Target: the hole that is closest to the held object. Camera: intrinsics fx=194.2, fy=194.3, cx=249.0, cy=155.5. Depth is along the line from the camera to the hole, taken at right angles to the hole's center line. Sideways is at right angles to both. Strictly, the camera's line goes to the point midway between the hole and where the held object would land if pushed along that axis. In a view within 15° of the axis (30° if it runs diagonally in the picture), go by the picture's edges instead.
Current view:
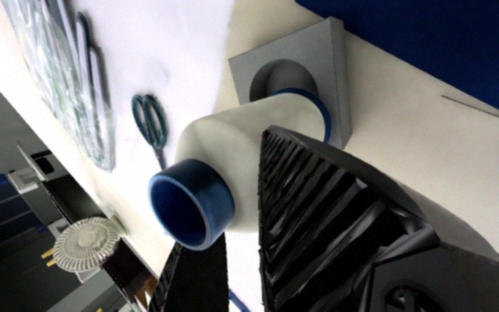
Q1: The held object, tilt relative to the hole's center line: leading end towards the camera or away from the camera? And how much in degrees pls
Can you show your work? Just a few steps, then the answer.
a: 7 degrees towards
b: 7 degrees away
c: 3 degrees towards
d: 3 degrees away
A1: If it were straight, the held object would be seen about 30° from end-on
It's seen about 23° from end-on
Its tail end leans 30 - 23 = 7° towards the camera, so its leading end points away from the camera
So: b
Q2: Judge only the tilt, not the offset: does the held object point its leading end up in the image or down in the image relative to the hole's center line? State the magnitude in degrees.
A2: 0 degrees
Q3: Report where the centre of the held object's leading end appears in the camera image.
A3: [291, 127]
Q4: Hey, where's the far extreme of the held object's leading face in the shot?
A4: [263, 142]
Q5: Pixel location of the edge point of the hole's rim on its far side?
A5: [255, 117]
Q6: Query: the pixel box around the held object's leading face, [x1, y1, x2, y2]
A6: [258, 87, 331, 161]
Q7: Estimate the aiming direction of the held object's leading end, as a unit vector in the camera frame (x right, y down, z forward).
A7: [0.49, -0.37, 0.79]
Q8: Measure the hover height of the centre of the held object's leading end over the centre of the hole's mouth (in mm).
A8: 5.0 mm
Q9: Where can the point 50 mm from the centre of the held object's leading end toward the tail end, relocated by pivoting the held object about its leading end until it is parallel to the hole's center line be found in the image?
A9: [256, 153]
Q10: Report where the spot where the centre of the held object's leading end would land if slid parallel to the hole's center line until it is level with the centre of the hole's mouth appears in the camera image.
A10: [294, 125]
